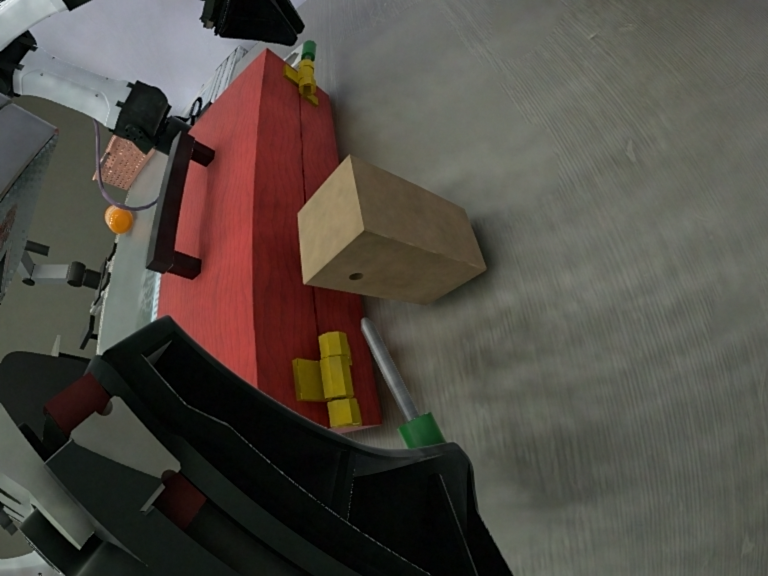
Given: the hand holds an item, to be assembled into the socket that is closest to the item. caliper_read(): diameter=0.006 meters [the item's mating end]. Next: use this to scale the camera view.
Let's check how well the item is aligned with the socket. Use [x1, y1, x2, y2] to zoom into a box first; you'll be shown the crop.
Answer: [290, 260, 430, 400]
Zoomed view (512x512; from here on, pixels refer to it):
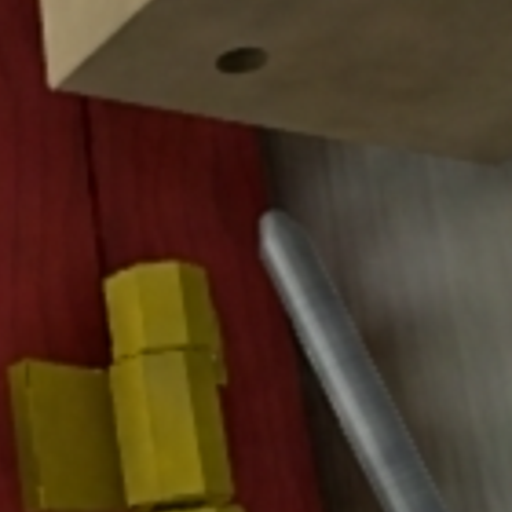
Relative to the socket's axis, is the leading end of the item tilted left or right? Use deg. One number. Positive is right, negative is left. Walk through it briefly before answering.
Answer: Leading end at [270, 215]
30 mm back along its center line: [380, 440]
If it were straight, that would be at [316, 462]
The difference has a component of 66.9 px right
At about 9.01 px/mm, that's 66.9 / 9.01 = 7.4 mm
Its rear end leans asin(7.4 / 30) = 14° that way, so its leading end points left
Answer: -14
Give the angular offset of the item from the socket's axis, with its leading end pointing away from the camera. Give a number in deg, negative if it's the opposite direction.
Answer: 1
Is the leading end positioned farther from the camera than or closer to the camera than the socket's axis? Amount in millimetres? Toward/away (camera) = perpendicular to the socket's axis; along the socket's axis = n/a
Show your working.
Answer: Leading end at [270, 215], socket at [242, 60]
Gap along the axis ≈ 18.7 mm
Pushed straight in, it lands at [245, 76]
Its miss has a component of 16.3 px farther from the camera
Scale that way ≈ 3.75 px/mm
Offset = 16.3 / 3.75 = 4.3 mm
Answer: Farther, 4.3 mm
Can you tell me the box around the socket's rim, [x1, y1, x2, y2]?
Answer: [214, 47, 269, 73]
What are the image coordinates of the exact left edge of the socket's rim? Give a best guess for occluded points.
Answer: [214, 65]
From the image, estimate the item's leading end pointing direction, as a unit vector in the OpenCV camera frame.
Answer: [-0.42, -0.81, 0.41]
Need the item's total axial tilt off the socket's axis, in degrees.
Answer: 14 deg
